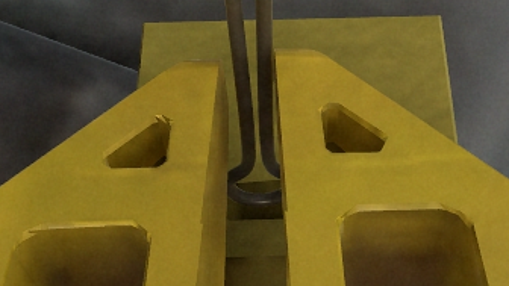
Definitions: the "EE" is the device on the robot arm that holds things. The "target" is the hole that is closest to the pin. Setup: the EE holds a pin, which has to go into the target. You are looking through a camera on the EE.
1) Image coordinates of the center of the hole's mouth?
(275, 199)
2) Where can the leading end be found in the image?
(261, 203)
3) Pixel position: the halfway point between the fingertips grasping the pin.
(254, 83)
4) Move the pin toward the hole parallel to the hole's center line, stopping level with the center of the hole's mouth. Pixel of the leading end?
(262, 219)
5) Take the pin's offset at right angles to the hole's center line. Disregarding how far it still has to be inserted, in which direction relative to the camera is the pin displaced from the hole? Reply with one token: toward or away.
toward
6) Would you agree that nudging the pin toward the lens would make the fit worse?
Yes
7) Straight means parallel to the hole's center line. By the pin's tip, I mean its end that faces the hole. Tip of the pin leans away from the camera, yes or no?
Yes
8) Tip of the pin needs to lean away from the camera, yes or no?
No
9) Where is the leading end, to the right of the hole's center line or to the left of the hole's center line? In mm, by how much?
left, 1.5 mm
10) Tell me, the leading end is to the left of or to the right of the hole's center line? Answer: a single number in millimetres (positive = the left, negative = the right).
1.5
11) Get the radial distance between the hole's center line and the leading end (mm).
3.2 mm
